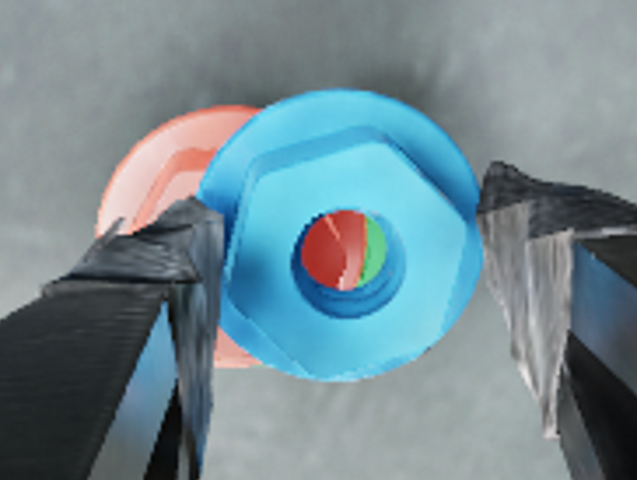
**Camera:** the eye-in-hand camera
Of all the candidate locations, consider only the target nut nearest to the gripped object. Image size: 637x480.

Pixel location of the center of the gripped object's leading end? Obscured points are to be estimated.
(338, 236)
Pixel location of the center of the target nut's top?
(236, 267)
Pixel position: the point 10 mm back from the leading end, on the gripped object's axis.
(346, 256)
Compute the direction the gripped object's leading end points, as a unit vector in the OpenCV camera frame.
[-0.01, -0.16, 0.99]
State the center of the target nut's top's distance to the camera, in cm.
16.0 cm
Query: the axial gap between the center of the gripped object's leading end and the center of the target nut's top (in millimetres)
4.1 mm
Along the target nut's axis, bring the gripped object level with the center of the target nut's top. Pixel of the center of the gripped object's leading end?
(333, 226)
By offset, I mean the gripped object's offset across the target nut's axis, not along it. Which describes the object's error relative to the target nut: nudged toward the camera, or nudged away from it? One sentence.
It's nudged toward the camera.
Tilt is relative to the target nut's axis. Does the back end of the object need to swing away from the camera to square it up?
Yes
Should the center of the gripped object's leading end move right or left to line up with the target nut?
left
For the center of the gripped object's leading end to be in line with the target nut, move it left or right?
left
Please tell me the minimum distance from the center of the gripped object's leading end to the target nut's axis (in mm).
12.6 mm
